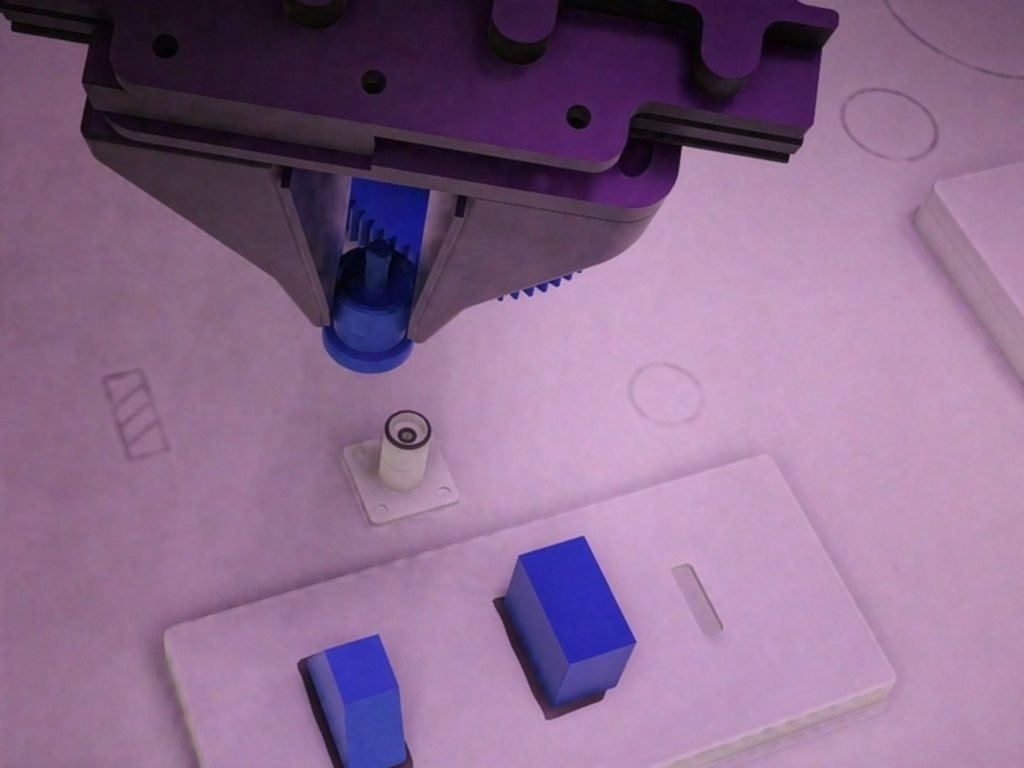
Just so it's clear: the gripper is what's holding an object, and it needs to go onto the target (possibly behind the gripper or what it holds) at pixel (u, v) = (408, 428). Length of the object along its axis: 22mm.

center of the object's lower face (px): (368, 338)
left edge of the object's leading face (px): (321, 331)
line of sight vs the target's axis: 34.1°
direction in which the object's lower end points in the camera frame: [-0.14, 0.58, 0.80]
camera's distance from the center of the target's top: 28.8 cm

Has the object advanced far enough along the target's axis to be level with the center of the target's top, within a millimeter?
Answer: no
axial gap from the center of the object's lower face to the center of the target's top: 33 mm
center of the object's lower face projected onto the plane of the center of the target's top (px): (355, 452)
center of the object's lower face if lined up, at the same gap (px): (426, 313)
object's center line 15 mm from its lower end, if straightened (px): (375, 278)

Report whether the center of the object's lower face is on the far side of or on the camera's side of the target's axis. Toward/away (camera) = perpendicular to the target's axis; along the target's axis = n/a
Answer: camera's side

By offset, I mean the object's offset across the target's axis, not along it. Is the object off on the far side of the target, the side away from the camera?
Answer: No

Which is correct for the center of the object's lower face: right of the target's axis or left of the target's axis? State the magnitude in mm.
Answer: 9 mm left
